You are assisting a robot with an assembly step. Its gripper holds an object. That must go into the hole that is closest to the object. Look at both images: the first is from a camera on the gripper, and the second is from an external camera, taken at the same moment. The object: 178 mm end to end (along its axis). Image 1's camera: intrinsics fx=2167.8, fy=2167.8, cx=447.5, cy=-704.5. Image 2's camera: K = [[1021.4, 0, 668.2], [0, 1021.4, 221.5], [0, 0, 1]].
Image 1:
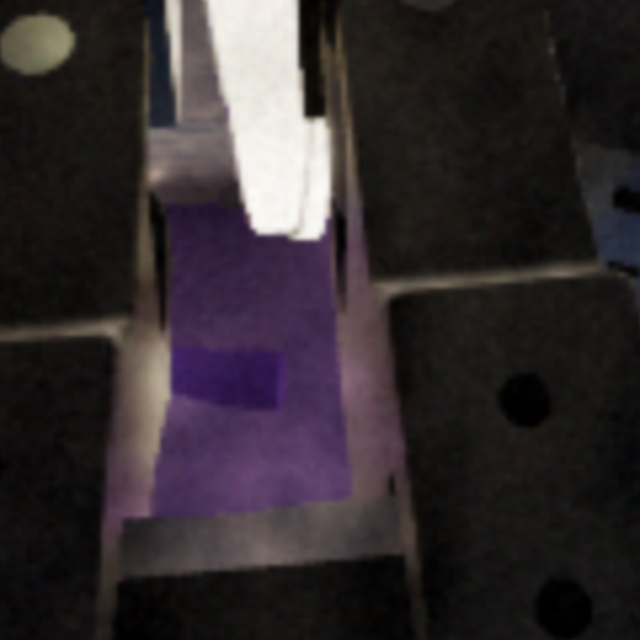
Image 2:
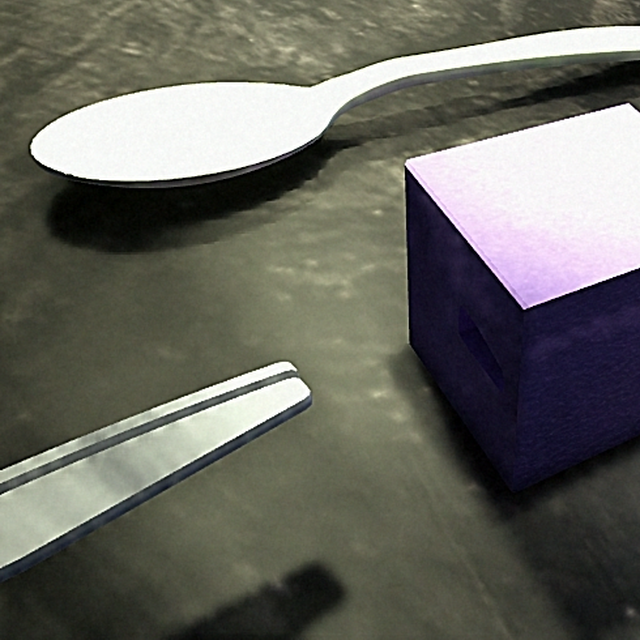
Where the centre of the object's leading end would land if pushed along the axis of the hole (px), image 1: [259, 393]
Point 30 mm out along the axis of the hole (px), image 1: [250, 162]
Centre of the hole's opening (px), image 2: [480, 348]
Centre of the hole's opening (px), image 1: [217, 378]
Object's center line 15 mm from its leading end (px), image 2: [183, 436]
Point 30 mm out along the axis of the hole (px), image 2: [262, 430]
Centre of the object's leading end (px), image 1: [287, 226]
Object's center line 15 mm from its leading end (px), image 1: [282, 111]
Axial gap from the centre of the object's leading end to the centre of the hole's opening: 24 mm
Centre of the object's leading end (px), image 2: [300, 381]
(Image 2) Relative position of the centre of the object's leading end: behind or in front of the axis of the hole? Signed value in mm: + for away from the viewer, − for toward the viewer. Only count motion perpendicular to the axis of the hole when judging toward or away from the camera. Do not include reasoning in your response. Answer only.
2
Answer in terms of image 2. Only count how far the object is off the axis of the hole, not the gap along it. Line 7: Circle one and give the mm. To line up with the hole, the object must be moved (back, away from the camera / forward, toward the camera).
Forward, toward the camera, 2 mm
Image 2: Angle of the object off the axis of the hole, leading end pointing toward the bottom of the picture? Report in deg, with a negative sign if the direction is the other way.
-6
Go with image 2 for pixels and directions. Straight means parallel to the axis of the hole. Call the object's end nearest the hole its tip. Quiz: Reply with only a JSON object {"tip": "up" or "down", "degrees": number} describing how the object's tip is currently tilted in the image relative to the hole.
{"tip": "up", "degrees": 6}
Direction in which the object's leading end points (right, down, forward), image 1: [-0.01, 0.88, 0.48]
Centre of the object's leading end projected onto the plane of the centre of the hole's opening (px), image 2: [467, 322]
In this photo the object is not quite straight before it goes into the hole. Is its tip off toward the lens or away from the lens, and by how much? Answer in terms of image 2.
Away from the lens, 6°
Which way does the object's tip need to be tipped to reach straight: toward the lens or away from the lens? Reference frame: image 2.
Toward the lens, by 6°.
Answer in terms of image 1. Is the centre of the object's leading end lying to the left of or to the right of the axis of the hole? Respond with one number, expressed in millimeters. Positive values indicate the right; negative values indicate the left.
4
